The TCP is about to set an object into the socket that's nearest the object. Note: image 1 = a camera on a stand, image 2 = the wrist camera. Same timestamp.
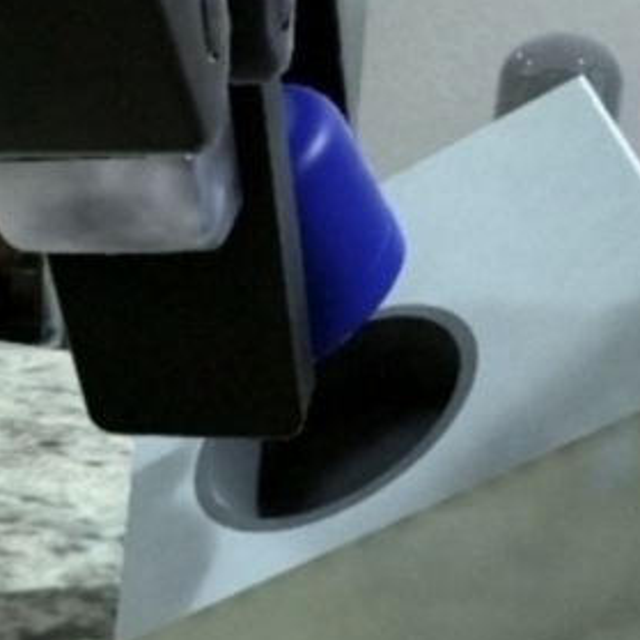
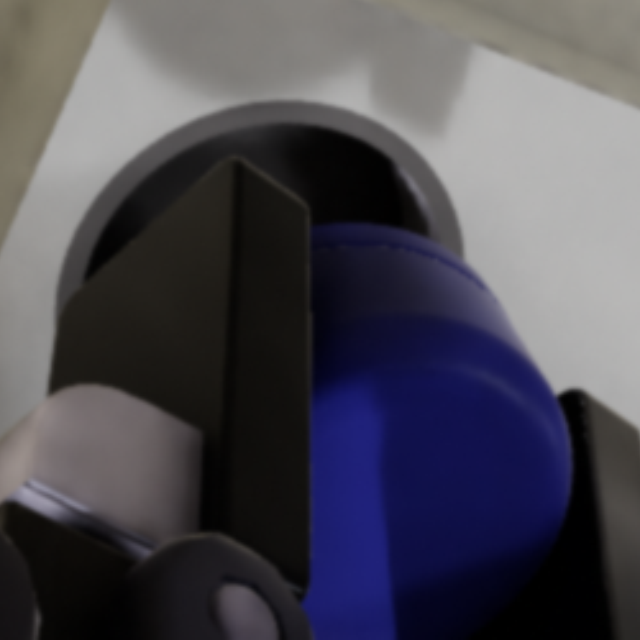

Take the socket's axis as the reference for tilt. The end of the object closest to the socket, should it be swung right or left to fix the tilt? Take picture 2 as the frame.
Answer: It should be swung left.
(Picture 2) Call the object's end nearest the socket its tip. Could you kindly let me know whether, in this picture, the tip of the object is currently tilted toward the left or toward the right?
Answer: The tip is tilted toward the right.
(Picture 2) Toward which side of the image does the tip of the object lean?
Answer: Right
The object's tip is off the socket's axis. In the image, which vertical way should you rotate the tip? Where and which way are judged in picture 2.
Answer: Down
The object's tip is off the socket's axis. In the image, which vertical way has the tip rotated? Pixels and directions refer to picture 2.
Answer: Up
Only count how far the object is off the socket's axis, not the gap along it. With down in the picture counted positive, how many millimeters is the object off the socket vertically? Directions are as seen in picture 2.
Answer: 1.9 mm
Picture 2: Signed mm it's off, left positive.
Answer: -0.8 mm
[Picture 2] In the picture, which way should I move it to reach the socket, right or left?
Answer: left
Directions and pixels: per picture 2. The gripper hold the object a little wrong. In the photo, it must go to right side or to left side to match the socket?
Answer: Left side
